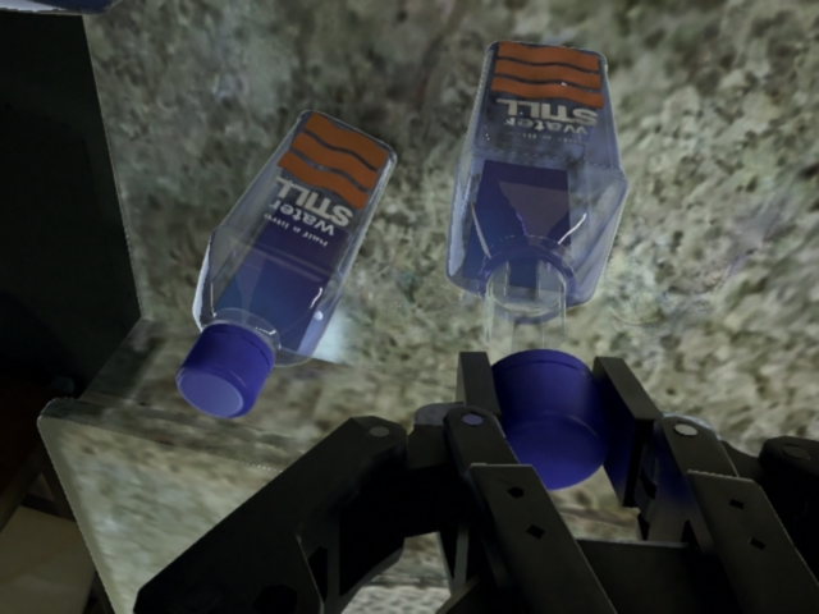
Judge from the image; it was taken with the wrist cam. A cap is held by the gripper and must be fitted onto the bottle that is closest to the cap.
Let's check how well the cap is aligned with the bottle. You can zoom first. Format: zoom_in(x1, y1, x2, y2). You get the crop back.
zoom_in(410, 290, 690, 570)
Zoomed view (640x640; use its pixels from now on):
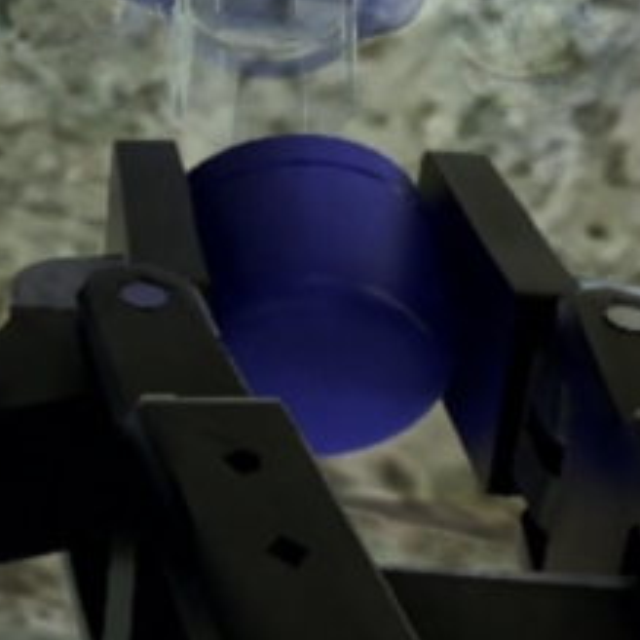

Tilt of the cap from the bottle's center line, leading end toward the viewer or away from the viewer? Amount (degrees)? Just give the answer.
0°

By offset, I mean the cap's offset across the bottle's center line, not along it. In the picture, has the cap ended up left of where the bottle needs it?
No

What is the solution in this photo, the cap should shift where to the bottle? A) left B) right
A

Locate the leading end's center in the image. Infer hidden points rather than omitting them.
[288, 230]

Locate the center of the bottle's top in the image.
[261, 91]

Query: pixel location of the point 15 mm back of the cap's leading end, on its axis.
[303, 330]

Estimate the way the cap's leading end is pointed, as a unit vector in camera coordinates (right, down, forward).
[0.05, -0.63, 0.77]

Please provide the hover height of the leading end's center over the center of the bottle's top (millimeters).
25.1

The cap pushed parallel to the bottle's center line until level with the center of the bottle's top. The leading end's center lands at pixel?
[293, 90]
